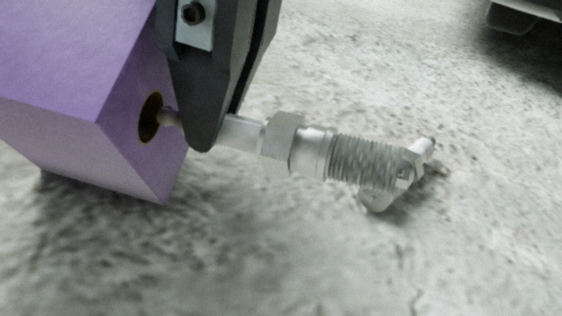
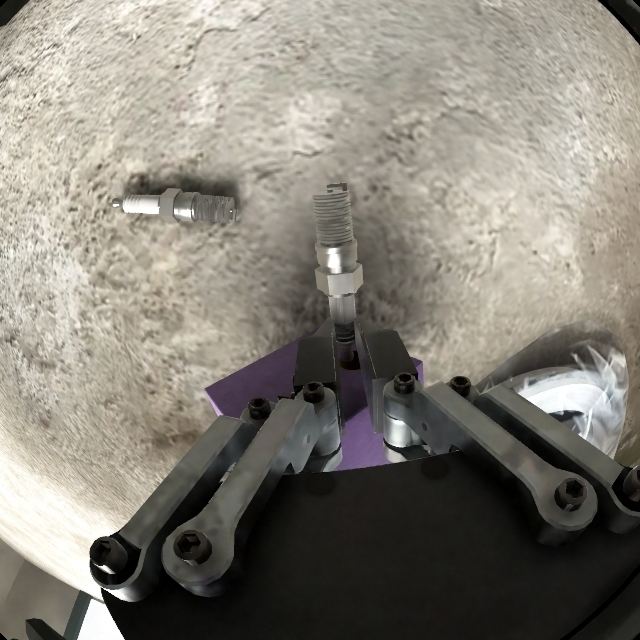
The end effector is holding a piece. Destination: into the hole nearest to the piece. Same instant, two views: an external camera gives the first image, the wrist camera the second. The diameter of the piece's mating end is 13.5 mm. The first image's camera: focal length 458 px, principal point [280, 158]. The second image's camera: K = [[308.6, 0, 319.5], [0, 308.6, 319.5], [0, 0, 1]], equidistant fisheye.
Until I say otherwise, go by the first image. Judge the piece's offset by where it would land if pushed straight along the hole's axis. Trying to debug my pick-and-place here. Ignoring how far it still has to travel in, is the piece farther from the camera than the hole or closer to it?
Farther
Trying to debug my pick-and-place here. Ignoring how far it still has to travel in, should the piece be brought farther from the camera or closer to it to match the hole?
Closer
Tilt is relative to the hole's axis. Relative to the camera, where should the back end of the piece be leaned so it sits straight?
Away from the camera
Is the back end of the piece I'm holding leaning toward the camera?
Yes.
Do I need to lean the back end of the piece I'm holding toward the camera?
No.
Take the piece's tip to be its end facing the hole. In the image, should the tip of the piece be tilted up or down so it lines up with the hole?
up
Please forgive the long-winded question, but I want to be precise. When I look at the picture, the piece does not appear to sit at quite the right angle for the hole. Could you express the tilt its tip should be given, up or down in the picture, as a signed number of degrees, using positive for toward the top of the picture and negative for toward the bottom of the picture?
+2°
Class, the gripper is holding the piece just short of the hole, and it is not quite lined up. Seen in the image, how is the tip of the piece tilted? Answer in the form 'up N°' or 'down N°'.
down 2°
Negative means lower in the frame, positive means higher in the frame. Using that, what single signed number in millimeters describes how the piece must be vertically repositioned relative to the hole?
-1.6 mm
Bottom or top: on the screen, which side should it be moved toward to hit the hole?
bottom
